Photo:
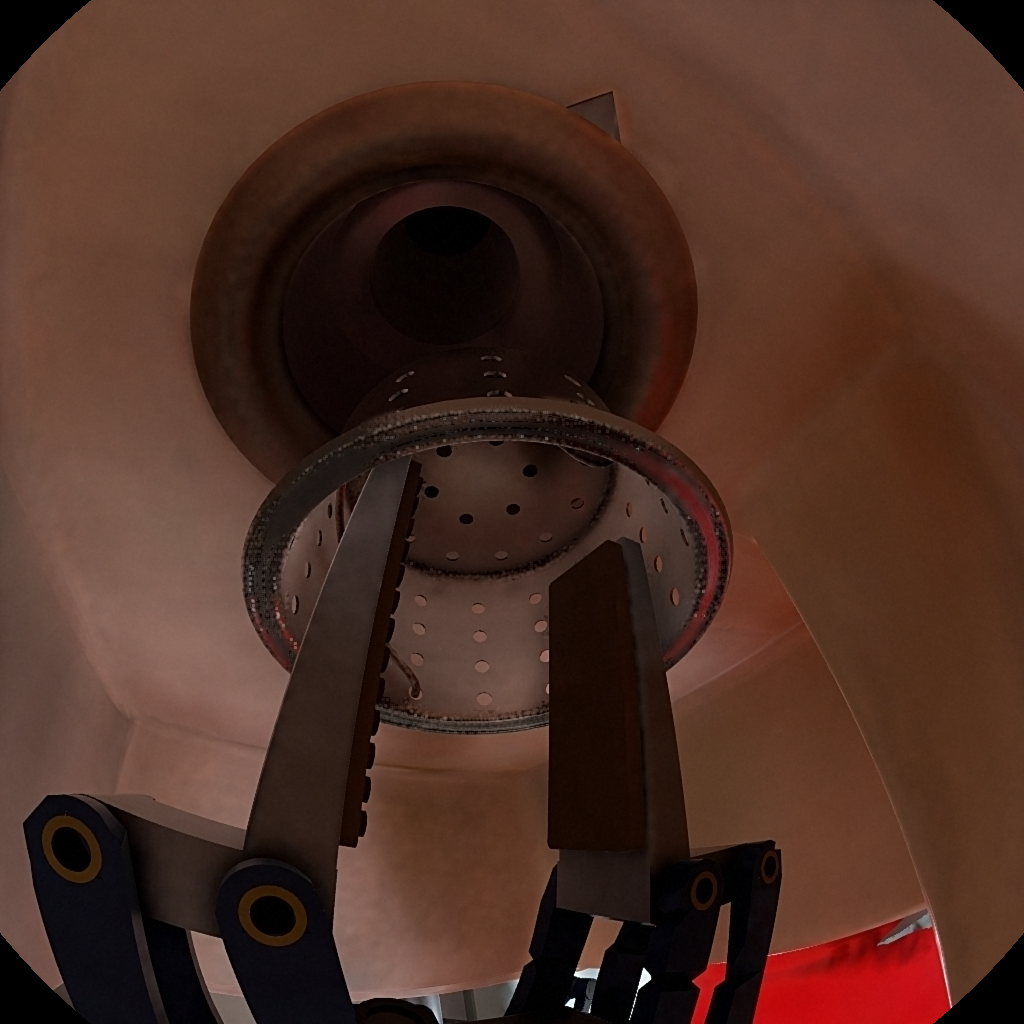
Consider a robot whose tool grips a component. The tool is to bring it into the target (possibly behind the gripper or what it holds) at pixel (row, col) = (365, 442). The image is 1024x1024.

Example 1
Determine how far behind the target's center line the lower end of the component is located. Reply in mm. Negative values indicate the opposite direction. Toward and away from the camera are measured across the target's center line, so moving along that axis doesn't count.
23.9
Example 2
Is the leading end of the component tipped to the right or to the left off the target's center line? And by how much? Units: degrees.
right, 0.9 deg
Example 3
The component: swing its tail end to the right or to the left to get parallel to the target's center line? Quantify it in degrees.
right, 0.9 deg
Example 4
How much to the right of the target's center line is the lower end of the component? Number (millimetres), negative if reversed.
6.8
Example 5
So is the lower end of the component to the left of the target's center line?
no
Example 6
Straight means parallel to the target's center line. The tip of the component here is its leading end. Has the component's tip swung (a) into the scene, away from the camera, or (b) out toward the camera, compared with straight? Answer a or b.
a
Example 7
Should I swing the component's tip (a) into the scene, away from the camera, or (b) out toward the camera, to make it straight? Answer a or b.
b
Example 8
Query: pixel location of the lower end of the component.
(480, 480)
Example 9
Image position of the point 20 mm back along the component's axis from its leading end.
(485, 541)
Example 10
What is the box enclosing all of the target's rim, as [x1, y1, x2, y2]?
[232, 142, 652, 514]
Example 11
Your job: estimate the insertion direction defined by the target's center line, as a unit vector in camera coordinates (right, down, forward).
[-0.12, -0.73, 0.68]
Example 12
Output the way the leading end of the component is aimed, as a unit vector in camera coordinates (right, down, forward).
[-0.10, -0.63, 0.77]
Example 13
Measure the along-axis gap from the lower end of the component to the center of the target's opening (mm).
9.9 mm
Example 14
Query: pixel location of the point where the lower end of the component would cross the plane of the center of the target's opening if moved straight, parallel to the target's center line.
(477, 452)
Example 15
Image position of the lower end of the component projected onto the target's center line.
(442, 390)
